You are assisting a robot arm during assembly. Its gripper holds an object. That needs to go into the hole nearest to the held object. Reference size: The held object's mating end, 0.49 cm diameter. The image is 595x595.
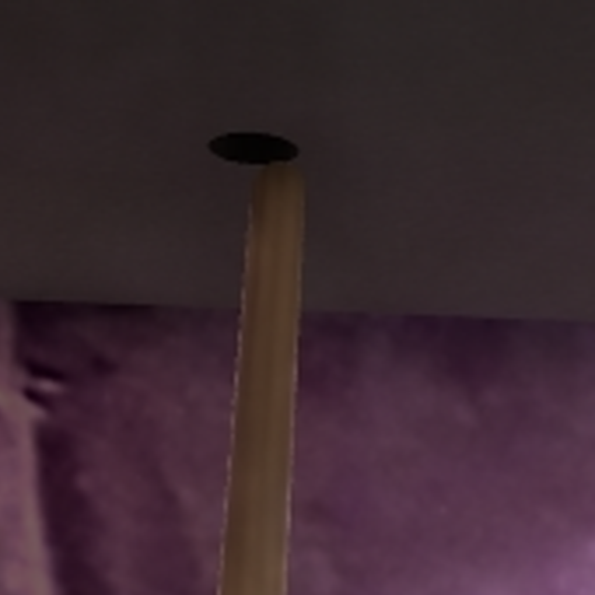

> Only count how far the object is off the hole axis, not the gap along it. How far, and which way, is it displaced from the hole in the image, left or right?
2.2 mm right

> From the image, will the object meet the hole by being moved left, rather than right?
Yes

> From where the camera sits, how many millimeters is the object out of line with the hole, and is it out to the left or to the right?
2.2 mm, to the right

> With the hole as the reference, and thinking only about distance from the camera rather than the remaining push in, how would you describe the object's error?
Closer to the camera than the target

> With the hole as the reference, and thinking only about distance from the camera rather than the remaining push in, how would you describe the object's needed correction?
Further from the camera

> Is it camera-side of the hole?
Yes.
